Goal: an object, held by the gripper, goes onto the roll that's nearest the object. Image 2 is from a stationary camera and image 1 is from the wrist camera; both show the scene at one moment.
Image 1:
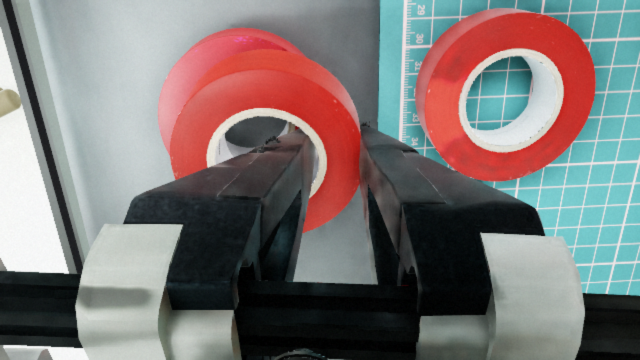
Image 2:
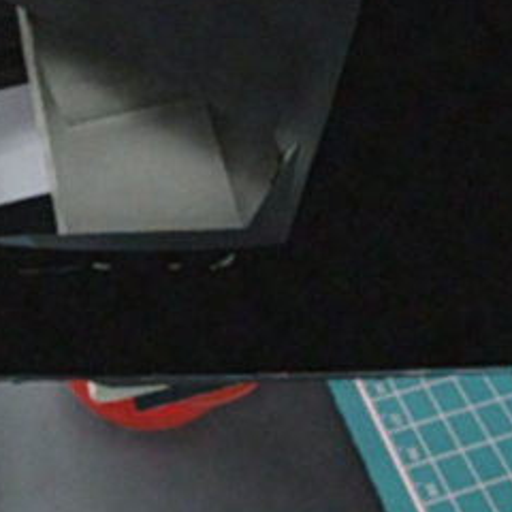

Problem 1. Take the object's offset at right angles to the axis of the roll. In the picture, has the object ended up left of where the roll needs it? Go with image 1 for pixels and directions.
No

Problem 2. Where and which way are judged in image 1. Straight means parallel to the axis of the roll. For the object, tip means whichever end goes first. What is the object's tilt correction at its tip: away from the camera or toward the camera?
The tip needs 8.5° away from the camera.

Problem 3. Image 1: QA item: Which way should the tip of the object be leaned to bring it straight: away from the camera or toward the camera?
The tip should be leaned 8.5° away from the camera.
